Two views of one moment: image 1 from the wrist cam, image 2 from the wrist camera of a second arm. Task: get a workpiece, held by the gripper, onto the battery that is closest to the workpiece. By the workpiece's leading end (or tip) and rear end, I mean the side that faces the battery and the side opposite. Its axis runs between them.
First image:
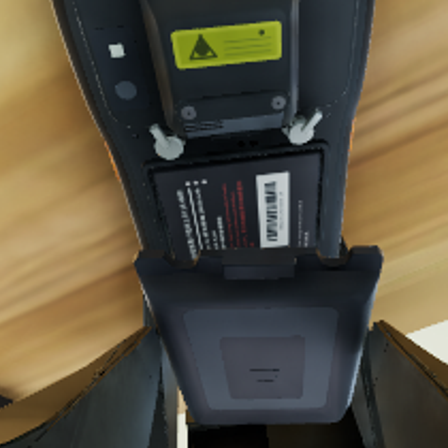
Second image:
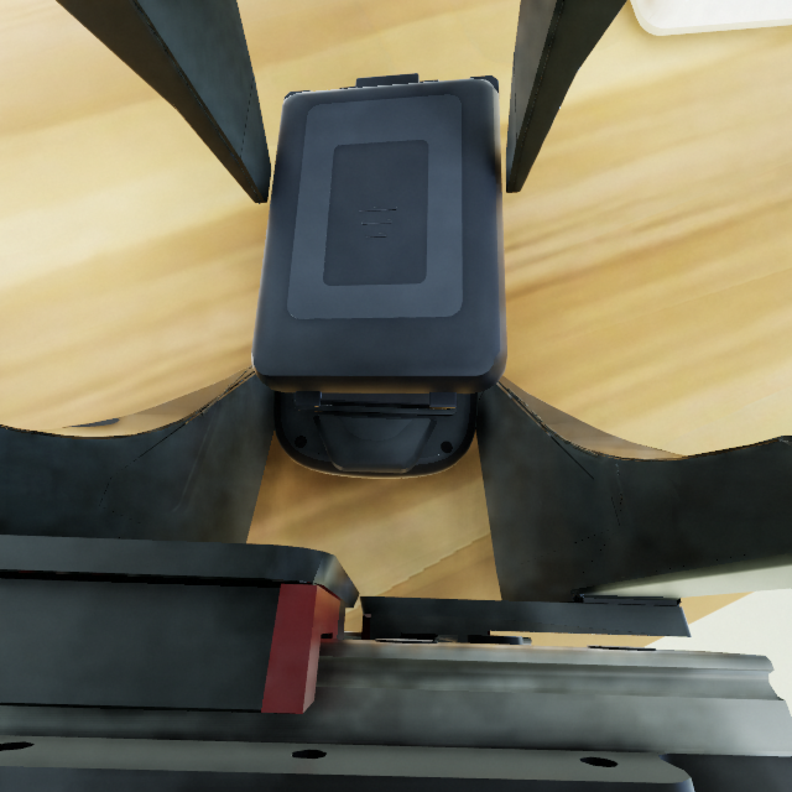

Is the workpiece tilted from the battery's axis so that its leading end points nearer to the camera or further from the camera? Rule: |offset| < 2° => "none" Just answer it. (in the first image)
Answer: none
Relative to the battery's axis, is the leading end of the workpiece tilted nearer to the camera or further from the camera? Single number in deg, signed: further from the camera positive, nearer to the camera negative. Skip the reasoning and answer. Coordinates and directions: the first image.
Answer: 1
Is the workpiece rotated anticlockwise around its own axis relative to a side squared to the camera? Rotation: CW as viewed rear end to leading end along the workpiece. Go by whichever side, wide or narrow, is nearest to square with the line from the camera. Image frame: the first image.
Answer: Yes
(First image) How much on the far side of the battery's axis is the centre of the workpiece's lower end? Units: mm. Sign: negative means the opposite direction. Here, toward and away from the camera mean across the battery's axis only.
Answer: 0.2
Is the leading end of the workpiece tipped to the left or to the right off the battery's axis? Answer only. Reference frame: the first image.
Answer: Right
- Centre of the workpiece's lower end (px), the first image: (264, 345)
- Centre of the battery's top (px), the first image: (246, 247)
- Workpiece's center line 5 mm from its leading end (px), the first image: (264, 359)
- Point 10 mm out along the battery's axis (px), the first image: (250, 270)
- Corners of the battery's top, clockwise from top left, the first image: (151, 174), (324, 154), (312, 298), (189, 316)
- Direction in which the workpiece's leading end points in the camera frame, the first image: [-0.01, -0.83, 0.55]
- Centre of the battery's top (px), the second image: (380, 301)
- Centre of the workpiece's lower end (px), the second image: (382, 233)
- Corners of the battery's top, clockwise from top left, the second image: (317, 206), (452, 214), (450, 408), (299, 401)
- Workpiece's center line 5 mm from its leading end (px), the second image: (379, 220)
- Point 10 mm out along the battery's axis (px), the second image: (380, 288)
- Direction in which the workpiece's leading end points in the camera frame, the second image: [0.11, 0.24, 0.97]
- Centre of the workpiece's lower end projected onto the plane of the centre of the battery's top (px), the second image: (382, 302)
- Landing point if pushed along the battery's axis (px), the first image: (247, 247)
